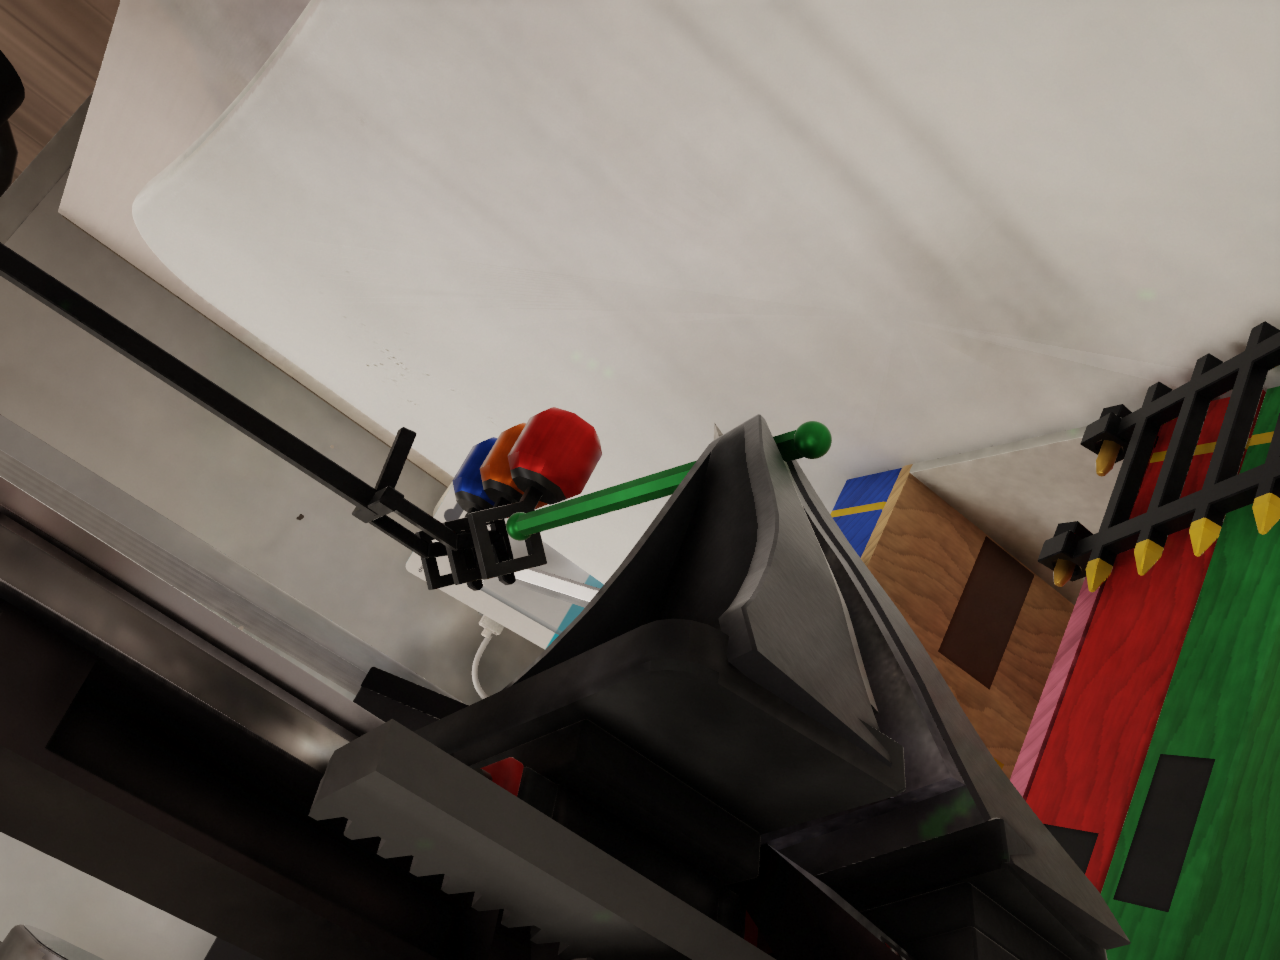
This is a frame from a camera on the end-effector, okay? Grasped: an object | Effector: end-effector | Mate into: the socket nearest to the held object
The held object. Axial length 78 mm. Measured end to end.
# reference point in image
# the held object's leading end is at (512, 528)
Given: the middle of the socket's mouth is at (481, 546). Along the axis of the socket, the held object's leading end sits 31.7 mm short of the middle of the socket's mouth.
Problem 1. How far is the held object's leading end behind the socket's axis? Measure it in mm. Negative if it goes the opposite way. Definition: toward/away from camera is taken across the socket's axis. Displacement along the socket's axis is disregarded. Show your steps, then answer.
Leading end at (512, 528), socket at (481, 546)
Gap along the axis ≈ 31.7 mm
Pushed straight in, it lands at (457, 544)
Its miss has a component of 21.9 px toward the viewer
Scale that way ≈ 4.42 px/mm
Offset = 21.9 / 4.42 = 5.0 mm
Final answer: -5.0
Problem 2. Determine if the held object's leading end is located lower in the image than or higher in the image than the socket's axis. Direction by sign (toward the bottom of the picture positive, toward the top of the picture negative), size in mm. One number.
-1.7
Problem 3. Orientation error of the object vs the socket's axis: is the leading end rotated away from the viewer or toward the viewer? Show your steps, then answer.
Leading end at (512, 528)
50 mm back along its center line: (691, 475)
If it were straight, that would be at (633, 493)
The difference has a component of 64.6 px away from the viewer
At about 5.59 px/mm, that's 64.6 / 5.59 = 11.6 mm
Its rear end leans asin(11.6 / 50) = 13° that way, so its leading end points toward the viewer
Final answer: Toward
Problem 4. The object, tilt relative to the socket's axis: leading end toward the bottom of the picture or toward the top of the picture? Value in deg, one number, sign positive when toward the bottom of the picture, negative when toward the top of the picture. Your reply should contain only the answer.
0
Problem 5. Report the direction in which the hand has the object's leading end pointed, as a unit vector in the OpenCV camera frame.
[-0.65, 0.20, 0.74]
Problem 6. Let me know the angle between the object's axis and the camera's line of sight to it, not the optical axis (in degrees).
36°
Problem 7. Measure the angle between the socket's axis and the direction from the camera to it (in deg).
21°
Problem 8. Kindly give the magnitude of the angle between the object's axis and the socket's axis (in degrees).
13°
